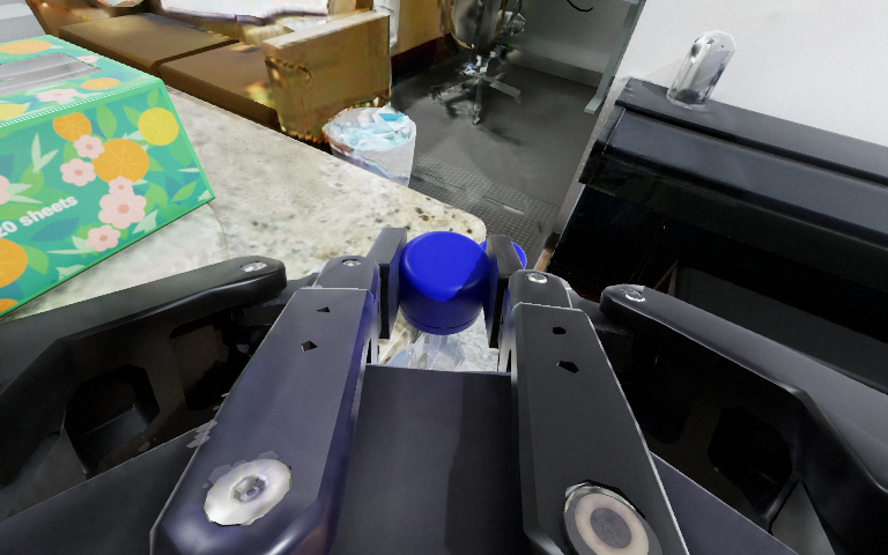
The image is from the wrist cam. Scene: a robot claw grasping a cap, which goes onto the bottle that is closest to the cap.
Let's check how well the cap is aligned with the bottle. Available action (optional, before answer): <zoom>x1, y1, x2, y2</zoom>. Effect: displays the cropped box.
<zoom>320, 210, 540, 430</zoom>
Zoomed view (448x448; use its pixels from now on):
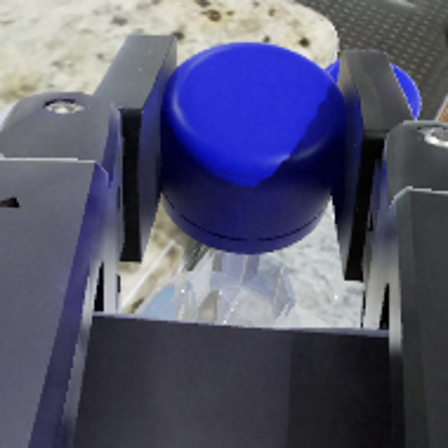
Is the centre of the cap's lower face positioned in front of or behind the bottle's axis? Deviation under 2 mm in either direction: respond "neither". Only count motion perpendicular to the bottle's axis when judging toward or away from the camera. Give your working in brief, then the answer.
Leading end at (244, 181), bottle at (240, 290)
Gap along the axis ≈ 39.9 mm
Pushed straight on, it lands at (228, 300)
Its miss has a component of 11.3 px toward the viewer
Scale that way ≈ 4.22 px/mm
Offset = 11.3 / 4.22 = 2.7 mm
Answer: in front
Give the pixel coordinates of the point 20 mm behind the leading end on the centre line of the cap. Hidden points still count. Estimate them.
(256, 98)
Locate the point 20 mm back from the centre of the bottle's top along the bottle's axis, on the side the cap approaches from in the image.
(249, 237)
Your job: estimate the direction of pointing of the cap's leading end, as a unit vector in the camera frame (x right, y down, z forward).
[-0.10, 0.66, 0.74]
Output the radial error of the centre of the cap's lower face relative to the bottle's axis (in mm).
3.6 mm
